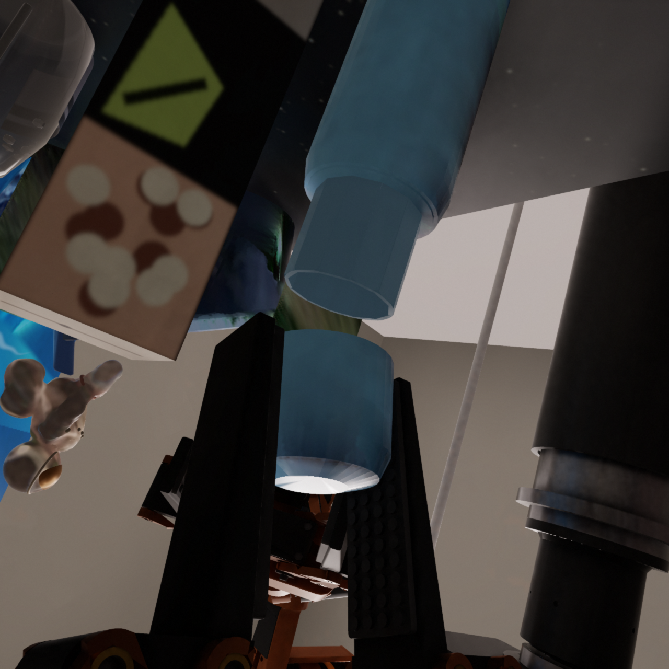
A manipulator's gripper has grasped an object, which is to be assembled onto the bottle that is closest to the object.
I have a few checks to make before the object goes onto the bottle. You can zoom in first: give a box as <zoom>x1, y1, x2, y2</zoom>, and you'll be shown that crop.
<zoom>100, 200, 490, 590</zoom>
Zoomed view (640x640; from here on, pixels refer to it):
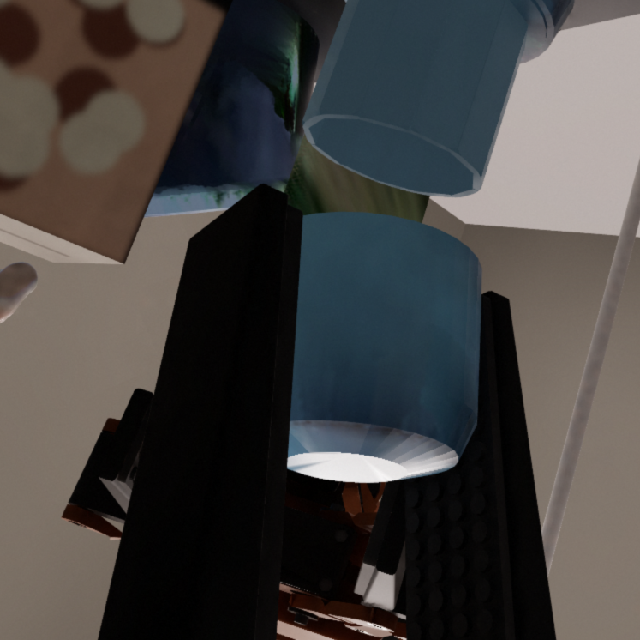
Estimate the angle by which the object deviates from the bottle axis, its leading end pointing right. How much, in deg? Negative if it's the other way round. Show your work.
Leading end at (364, 269)
30 mm back along its center line: (347, 451)
If it were straight, that would be at (304, 448)
The difference has a component of 40.6 px right
At about 6.55 px/mm, that's 40.6 / 6.55 = 6.2 mm
Its back end leans asin(6.2 / 30) = 12° that way, so its leading end points left
Answer: -12
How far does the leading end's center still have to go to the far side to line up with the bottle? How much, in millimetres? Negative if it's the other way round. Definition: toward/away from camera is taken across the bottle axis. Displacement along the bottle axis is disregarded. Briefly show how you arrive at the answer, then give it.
Leading end at (364, 269), bottle at (391, 159)
Gap along the axis ≈ 20.2 mm
Pushed straight on, it lands at (401, 159)
Its miss has a component of 3.4 px to the near side
Scale that way ≈ 1.85 px/mm
Offset = 3.4 / 1.85 = 1.8 mm
Answer: 1.8
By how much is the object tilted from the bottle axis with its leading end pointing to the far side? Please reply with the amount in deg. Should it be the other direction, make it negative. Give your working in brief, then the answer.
If it were straight, the object would be seen about 79° from end-on
It's seen about 65° from end-on
Its back end leans 79 - 65 = 14° to the near side, so its leading end points to the far side
Answer: 14
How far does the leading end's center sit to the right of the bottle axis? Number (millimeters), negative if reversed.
1.7
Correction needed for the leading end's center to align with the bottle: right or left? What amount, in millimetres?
1.7 mm left
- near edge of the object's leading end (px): (376, 213)
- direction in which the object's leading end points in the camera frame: [0.07, -0.87, 0.48]
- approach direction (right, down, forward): [0.31, -0.92, 0.25]
